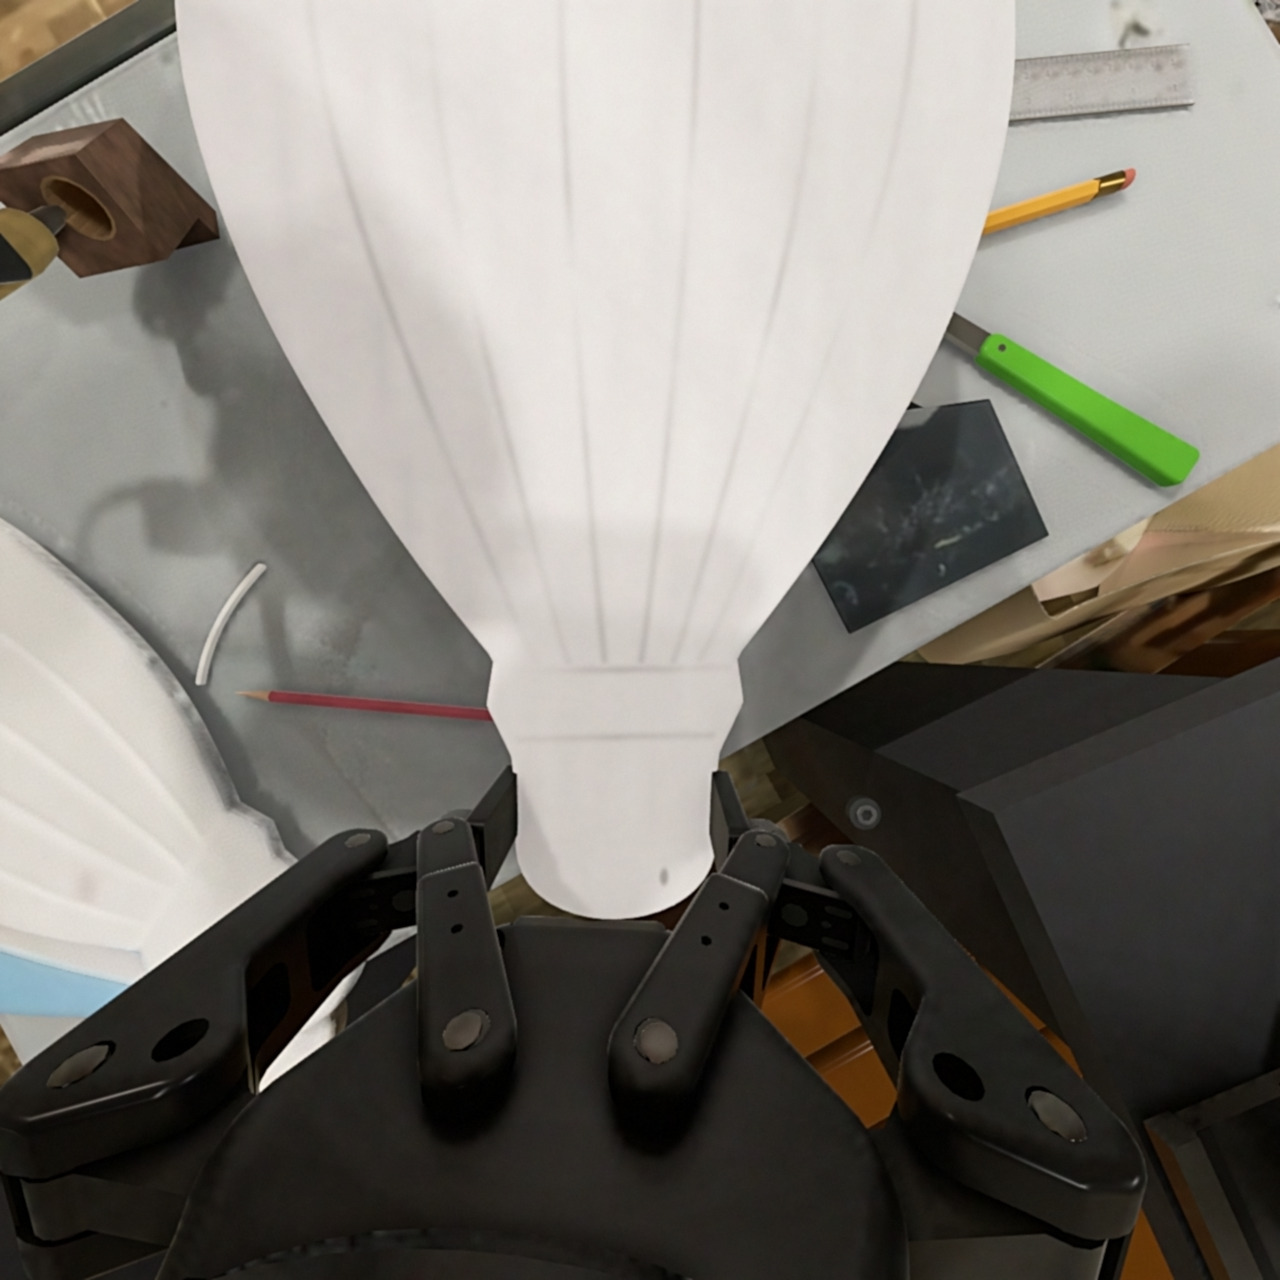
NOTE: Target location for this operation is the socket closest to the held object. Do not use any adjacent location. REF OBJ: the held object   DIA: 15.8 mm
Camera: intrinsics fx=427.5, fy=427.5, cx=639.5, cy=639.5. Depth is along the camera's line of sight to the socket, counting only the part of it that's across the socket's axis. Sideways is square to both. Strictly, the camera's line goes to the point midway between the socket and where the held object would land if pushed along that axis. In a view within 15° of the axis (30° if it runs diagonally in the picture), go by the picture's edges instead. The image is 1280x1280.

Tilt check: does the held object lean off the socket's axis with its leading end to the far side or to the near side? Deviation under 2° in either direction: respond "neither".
Near side

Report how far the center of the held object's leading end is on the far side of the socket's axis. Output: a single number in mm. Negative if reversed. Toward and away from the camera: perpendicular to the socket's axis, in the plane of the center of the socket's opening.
2.6

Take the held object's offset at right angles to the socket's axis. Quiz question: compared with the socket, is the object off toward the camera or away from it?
Away from it

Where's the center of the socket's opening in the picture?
(79, 209)

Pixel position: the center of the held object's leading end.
(60, 210)

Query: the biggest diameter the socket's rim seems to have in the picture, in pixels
81 px

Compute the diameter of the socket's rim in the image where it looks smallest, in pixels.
35 px

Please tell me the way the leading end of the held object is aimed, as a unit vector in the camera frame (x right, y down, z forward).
[-0.07, -0.88, 0.47]

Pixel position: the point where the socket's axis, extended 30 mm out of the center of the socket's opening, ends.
(46, 240)

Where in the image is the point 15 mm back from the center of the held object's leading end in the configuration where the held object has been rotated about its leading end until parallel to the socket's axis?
(43, 225)

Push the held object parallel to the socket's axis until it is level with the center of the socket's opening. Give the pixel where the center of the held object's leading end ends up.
(66, 205)

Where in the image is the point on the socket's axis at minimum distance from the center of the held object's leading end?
(74, 214)
